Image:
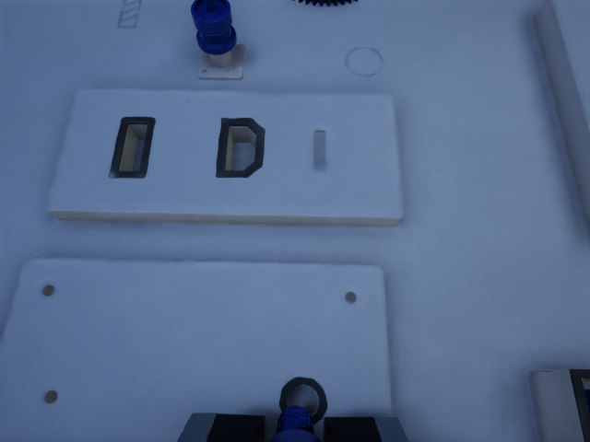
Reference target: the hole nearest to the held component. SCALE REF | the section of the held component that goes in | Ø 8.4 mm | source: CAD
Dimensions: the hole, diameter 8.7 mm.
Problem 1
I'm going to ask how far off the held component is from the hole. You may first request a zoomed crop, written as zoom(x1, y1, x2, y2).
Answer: zoom(230, 342, 330, 442)
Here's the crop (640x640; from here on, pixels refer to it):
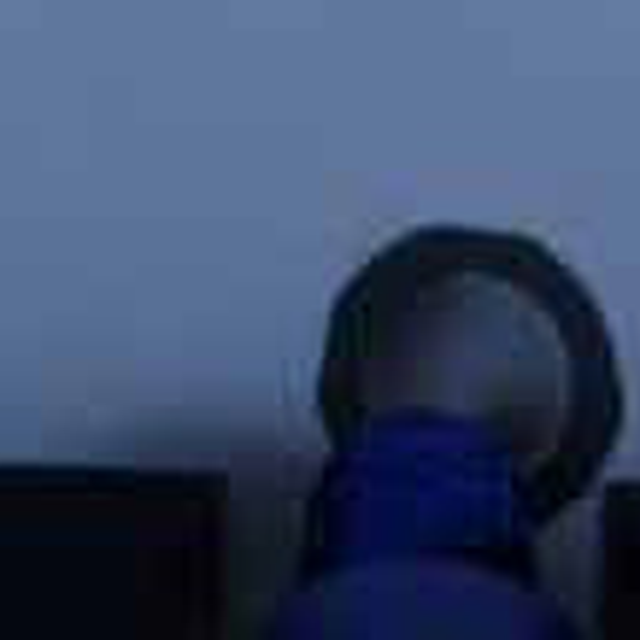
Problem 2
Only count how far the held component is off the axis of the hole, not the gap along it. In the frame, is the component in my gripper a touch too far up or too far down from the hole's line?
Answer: down
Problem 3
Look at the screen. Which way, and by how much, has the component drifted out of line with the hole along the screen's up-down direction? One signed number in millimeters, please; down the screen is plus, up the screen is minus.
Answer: +4.3 mm
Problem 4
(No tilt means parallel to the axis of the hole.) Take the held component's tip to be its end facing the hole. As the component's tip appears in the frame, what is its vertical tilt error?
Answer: Tip tilted up
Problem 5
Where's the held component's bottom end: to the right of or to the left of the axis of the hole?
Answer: Left
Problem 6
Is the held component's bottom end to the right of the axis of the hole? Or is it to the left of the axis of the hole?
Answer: Left
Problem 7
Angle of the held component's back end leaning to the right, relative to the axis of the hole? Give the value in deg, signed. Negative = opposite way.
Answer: -1.6
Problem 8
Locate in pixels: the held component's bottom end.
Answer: (419,516)
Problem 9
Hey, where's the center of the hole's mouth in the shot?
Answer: (468,383)
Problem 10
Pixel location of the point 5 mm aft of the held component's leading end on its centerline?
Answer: (415,571)
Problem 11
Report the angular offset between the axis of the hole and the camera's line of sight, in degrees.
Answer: 1.6
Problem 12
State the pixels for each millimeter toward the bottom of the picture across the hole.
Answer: 25.6
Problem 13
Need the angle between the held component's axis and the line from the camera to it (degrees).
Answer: 20.3
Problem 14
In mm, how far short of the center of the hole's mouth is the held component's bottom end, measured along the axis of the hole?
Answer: Can't tell exactly when looking along the axis: probably 4 to 17 mm. A side view would settle it.
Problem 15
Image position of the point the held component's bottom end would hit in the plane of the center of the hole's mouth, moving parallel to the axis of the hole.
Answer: (418,494)
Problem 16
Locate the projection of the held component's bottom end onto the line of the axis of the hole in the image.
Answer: (475,391)
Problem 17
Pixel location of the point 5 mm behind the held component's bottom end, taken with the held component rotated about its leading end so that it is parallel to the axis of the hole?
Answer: (419,526)
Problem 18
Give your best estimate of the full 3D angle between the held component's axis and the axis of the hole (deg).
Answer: 16.9
